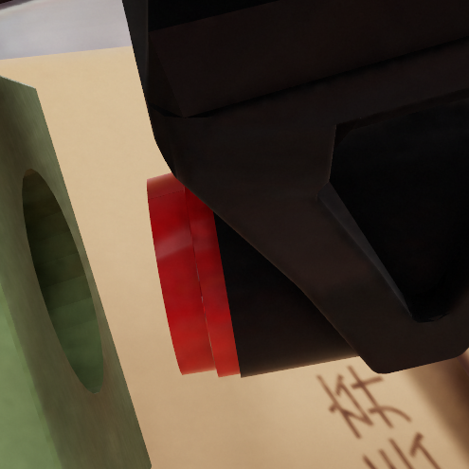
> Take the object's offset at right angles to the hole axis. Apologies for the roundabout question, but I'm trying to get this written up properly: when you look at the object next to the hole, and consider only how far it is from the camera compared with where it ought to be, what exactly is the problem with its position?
It's too far from the camera
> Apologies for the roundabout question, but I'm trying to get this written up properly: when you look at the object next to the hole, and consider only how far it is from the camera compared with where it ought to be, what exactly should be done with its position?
Move it closer to the camera
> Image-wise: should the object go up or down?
Up
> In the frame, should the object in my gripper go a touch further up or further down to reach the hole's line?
up
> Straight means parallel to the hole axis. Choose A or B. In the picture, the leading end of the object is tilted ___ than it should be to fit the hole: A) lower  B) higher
B
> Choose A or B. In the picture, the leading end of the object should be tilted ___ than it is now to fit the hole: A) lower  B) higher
A
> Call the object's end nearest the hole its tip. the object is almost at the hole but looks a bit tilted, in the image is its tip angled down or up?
its tip is angled up.
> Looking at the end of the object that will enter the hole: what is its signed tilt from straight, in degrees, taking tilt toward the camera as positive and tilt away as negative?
3°
